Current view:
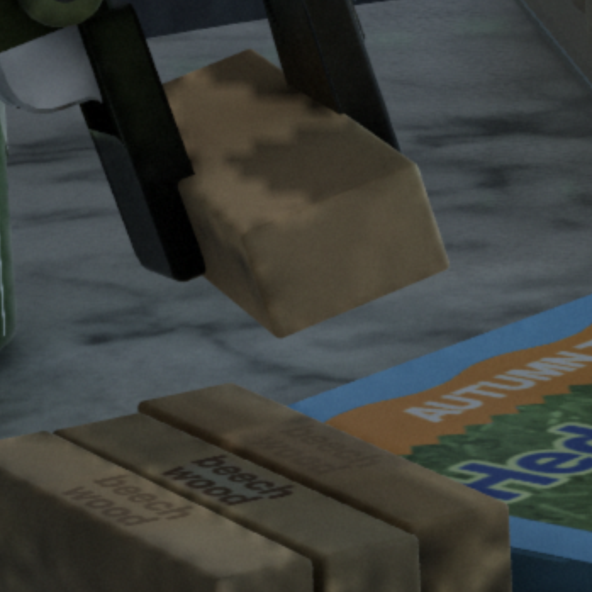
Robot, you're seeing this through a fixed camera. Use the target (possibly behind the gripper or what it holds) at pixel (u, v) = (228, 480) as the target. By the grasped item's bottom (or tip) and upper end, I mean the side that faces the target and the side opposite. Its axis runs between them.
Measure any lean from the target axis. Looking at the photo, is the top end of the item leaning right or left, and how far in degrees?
Left, 14°

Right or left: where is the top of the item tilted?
left

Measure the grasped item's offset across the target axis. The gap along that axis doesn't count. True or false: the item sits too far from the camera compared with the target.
True

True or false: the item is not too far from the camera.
False

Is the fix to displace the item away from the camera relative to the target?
No

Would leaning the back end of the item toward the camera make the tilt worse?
Yes

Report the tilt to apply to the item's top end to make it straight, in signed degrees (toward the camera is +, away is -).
-4°

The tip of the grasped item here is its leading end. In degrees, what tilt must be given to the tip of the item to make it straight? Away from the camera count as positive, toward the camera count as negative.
-4°

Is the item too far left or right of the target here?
right

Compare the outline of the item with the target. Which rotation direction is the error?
Clockwise

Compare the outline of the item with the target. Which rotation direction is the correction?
Counterclockwise

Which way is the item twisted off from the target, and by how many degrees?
Clockwise, 13°
